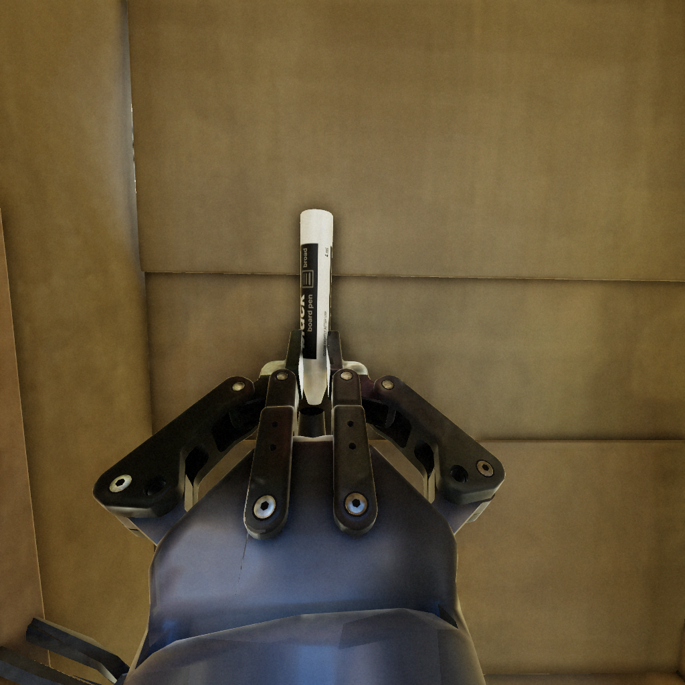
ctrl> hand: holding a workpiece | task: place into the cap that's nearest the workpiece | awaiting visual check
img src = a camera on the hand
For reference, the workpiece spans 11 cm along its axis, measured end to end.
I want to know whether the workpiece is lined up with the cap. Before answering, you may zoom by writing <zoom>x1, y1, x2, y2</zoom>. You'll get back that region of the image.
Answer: <zoom>240, 310, 370, 440</zoom>
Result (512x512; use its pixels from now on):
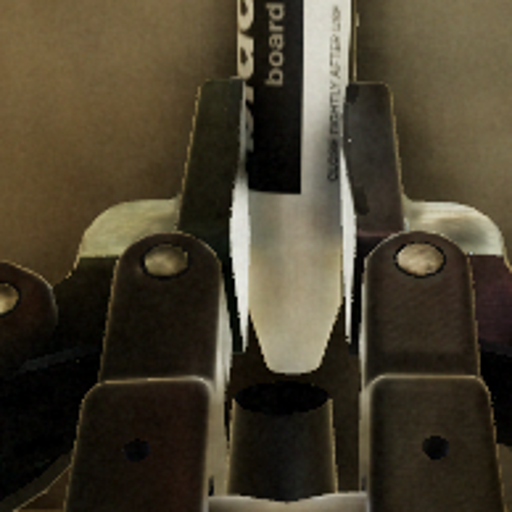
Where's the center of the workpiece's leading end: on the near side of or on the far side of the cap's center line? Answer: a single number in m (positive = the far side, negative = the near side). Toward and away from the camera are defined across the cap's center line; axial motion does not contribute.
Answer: 0.0023
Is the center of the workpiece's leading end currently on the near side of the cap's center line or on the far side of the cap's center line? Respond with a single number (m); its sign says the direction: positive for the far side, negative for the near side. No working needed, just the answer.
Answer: 0.0023
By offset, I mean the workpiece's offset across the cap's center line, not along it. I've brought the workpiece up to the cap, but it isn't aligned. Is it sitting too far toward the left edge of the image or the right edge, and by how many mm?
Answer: The right edge, 1.7 mm
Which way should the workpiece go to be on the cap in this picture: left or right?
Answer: left
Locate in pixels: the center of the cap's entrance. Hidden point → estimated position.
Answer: [282, 399]
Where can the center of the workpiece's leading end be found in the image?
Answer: [293, 364]
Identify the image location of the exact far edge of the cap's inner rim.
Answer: [282, 383]
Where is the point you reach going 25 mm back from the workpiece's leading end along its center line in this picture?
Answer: [295, 207]
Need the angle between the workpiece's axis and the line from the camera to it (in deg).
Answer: 70.9
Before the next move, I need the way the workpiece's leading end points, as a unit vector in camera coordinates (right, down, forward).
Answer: [-0.02, 0.99, 0.12]
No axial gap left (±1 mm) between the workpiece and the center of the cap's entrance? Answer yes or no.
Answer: no
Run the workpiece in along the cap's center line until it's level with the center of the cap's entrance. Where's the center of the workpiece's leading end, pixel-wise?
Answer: [293, 393]
